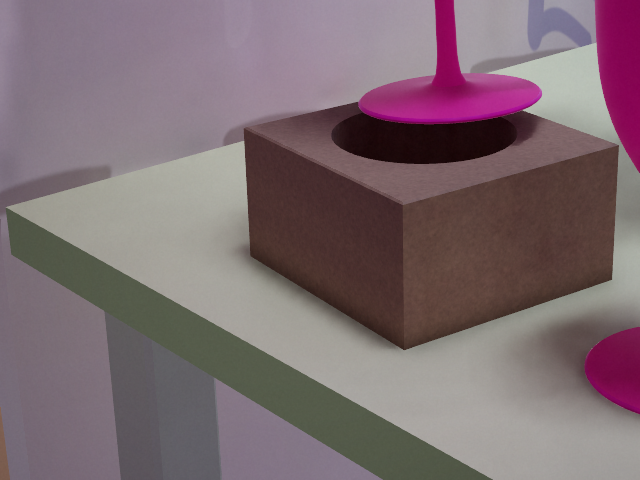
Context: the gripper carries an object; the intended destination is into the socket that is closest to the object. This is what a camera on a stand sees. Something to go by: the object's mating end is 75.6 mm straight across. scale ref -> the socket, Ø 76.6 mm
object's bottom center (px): (449,99)
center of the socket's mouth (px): (423,132)
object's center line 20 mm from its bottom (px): (447,52)
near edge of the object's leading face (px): (450,123)
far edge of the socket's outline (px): (424,104)
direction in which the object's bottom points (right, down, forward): [0.08, 0.94, 0.33]
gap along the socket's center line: 12 mm
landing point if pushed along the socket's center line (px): (449,126)
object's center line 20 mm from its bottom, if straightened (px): (449,52)
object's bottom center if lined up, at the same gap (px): (423,105)
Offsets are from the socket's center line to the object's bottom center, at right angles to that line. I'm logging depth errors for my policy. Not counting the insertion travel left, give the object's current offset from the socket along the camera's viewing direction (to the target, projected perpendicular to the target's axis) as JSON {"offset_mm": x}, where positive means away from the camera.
{"offset_mm": 7}
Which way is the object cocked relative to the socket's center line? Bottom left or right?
right
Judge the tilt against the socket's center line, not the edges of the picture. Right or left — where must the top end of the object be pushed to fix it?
It must be pushed to the right.
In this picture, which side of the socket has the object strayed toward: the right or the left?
It has strayed toward the right.
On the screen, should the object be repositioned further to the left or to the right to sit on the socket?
It should be repositioned further to the left.
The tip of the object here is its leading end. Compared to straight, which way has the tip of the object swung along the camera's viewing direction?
Toward the camera
